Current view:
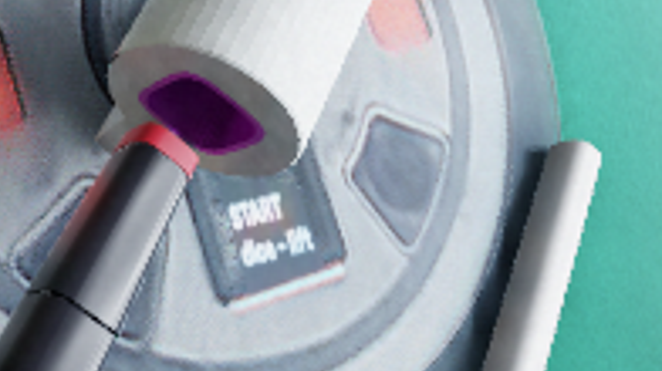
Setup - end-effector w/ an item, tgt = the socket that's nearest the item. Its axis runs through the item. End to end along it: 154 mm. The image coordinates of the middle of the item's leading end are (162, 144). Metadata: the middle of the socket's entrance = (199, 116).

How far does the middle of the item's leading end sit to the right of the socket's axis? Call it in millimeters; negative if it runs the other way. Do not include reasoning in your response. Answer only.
-3.6
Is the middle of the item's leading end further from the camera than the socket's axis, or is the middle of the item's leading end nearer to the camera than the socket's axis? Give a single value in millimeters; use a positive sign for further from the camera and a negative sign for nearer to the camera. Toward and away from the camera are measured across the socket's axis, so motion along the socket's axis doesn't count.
-1.7
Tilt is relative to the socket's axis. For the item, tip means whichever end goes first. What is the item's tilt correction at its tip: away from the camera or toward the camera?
The tip needs 2.4° toward the camera.
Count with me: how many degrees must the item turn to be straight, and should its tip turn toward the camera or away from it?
2.4 degrees, toward the camera.
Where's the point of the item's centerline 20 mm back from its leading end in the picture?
(114, 233)
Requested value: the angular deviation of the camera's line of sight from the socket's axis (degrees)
59.3
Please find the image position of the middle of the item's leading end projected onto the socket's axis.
(177, 157)
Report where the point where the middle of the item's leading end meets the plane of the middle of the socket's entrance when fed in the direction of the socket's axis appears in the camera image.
(184, 103)
